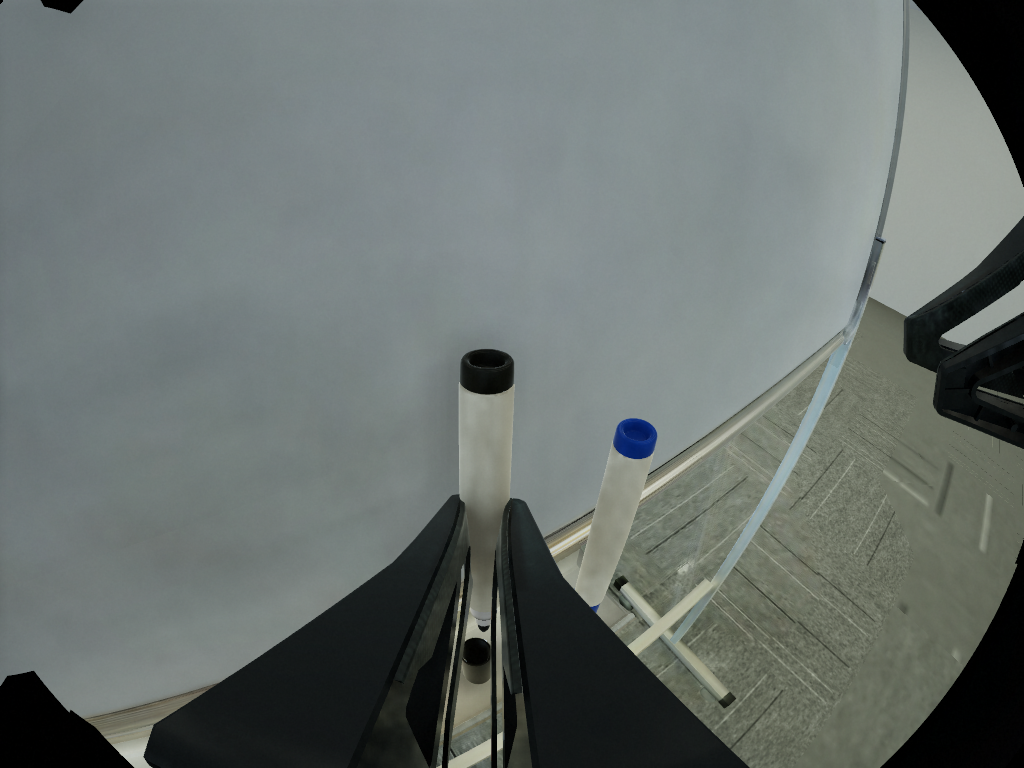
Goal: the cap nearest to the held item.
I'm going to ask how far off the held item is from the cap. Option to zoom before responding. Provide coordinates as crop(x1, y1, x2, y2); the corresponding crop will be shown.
crop(410, 540, 540, 670)
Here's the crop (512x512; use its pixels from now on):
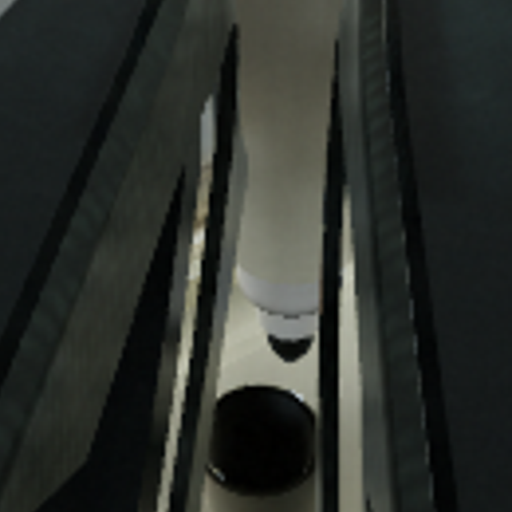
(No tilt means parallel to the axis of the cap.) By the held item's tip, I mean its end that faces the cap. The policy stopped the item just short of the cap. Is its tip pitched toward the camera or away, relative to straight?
Its tip is pitched toward the camera.
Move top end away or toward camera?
toward
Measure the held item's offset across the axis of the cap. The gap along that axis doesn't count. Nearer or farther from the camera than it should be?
farther
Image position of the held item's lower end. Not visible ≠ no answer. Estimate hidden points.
(290, 355)
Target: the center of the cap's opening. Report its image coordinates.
(259, 438)
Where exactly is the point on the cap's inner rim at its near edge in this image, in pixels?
(261, 488)
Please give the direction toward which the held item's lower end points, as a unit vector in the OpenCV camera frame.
[-0.05, 0.88, 0.48]
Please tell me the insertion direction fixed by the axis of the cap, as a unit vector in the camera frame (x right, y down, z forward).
[-0.04, 0.82, 0.57]
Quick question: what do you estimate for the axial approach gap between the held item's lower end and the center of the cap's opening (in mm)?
3
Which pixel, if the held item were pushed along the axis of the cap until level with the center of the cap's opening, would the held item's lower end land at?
(290, 367)
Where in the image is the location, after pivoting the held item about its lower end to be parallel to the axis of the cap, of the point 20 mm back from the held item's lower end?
(288, 251)
